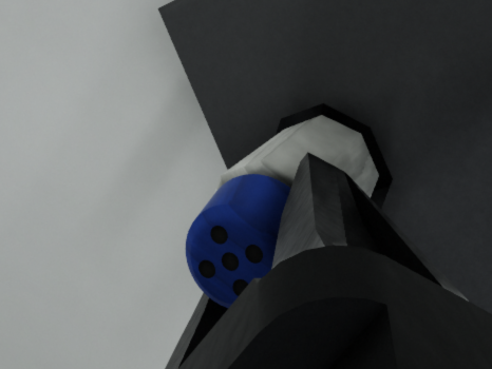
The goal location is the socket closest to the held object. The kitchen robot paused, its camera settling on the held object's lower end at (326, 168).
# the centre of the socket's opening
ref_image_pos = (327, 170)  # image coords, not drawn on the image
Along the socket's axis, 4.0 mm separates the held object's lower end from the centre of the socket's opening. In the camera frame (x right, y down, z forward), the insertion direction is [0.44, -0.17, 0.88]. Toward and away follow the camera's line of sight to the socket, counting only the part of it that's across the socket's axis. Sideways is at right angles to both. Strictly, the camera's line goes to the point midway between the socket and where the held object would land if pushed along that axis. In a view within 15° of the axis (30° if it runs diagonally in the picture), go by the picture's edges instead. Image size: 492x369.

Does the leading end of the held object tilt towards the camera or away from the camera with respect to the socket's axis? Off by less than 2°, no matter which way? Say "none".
Away
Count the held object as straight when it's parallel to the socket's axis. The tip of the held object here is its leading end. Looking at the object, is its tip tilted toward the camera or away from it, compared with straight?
away
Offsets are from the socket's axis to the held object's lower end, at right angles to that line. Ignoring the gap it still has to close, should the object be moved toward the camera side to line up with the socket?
No
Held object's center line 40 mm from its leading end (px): (246, 246)
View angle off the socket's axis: 35°
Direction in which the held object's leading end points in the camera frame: [0.33, -0.10, 0.94]
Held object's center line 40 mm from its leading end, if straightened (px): (221, 257)
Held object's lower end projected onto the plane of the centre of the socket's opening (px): (334, 161)
